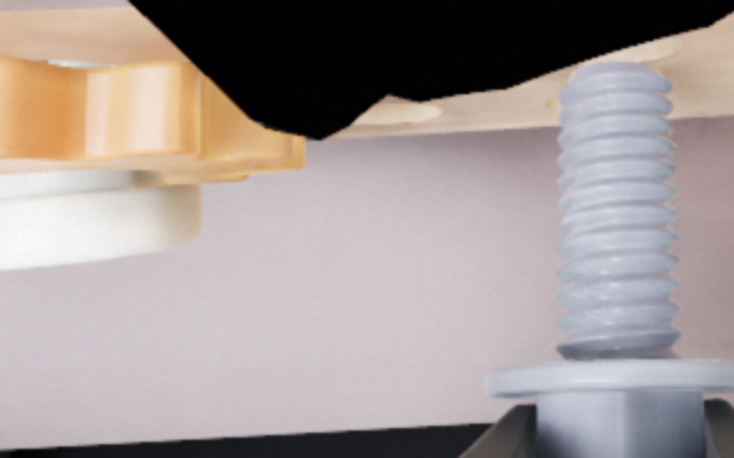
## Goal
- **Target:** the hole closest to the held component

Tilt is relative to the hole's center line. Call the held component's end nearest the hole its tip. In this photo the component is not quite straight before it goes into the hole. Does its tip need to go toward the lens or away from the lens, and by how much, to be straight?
Toward the lens, 7°
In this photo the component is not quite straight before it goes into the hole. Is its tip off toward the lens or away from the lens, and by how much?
Away from the lens, 7°
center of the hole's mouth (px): [618, 50]
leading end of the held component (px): [618, 76]
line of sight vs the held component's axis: 70°
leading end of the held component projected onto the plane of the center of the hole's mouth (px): [617, 57]
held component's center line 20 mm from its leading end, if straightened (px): [630, 221]
